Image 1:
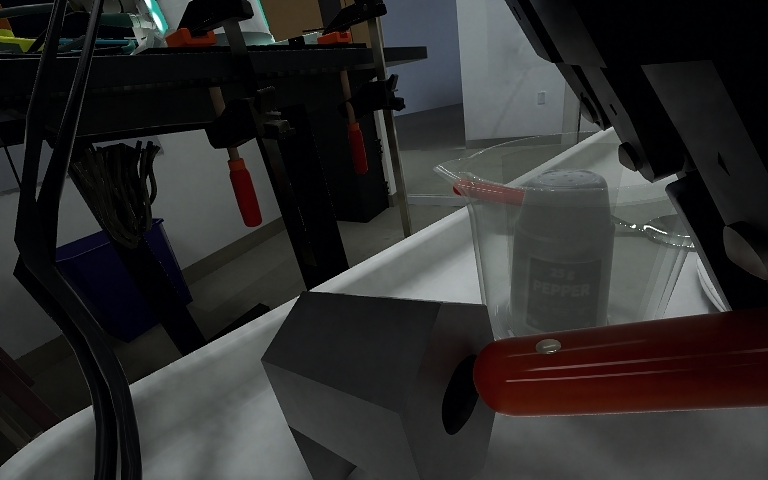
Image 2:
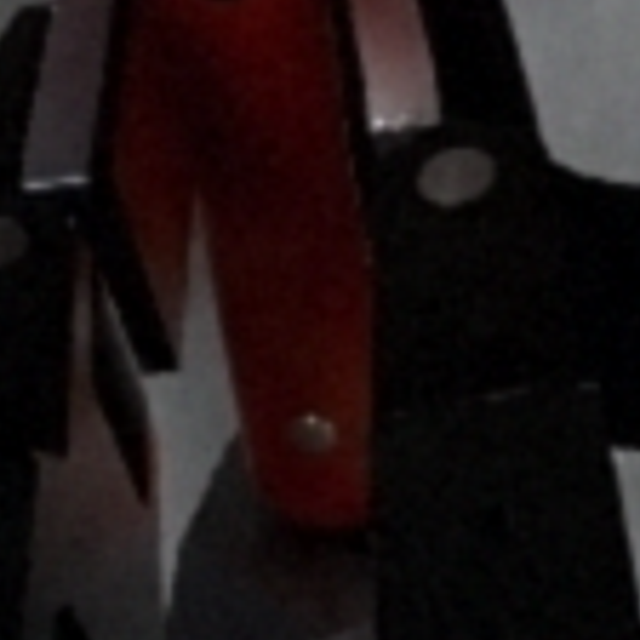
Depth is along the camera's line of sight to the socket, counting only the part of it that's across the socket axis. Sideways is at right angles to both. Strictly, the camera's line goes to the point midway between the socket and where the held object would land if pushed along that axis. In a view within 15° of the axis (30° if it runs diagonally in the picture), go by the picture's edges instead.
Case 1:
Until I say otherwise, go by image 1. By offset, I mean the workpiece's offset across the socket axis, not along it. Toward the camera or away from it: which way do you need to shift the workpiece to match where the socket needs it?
Toward

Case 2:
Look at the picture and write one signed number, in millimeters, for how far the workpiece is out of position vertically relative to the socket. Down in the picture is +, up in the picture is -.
-3.4 mm

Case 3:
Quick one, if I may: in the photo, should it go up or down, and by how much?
Down, 3.4 mm

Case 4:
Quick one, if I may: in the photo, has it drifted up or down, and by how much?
Up, 3.4 mm

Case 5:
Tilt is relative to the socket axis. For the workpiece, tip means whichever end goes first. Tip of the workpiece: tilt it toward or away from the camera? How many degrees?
Away, 6°

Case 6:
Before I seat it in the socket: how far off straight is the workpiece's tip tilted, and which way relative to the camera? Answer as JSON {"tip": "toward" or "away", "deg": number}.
{"tip": "toward", "deg": 6}

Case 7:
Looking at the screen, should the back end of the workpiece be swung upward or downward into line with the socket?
downward
